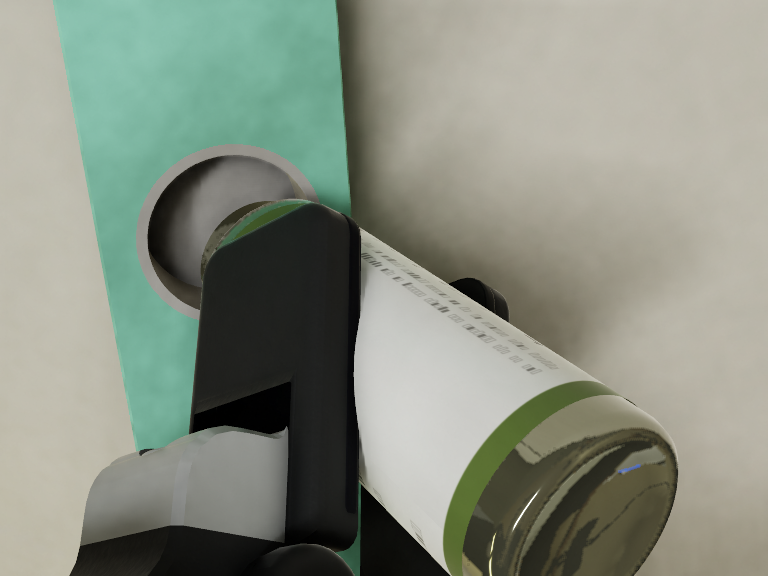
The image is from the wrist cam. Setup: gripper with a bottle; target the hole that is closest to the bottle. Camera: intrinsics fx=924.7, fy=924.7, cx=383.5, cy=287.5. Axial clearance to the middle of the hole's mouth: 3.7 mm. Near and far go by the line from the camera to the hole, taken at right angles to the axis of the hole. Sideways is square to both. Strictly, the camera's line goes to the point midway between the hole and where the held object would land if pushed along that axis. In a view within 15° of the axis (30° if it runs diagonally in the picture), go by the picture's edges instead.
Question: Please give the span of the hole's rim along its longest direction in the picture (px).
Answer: 168
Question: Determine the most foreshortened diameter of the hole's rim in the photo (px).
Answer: 157
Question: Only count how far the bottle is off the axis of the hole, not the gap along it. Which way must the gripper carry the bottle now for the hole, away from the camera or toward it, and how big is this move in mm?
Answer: Toward the camera, 4 mm.
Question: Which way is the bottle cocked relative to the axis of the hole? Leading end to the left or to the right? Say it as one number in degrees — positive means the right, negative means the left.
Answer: -11
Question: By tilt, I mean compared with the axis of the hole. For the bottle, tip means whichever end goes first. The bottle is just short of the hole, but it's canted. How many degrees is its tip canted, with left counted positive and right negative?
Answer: +11°
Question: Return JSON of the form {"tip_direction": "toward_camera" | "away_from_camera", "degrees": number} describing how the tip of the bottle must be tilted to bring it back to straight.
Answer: {"tip_direction": "away_from_camera", "degrees": 11}
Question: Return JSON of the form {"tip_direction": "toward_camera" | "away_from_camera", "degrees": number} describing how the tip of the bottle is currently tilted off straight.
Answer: {"tip_direction": "toward_camera", "degrees": 11}
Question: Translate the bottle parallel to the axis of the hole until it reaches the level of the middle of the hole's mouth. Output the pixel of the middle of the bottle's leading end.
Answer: (253, 252)
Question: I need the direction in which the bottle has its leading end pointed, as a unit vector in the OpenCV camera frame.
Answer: [-0.55, -0.39, 0.74]
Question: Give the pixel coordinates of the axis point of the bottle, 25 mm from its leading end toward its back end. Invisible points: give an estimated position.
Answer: (348, 333)
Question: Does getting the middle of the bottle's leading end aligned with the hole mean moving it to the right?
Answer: no
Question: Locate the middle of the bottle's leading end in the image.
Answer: (258, 260)
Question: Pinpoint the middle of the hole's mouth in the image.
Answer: (233, 237)
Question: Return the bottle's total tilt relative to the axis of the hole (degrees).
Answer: 16
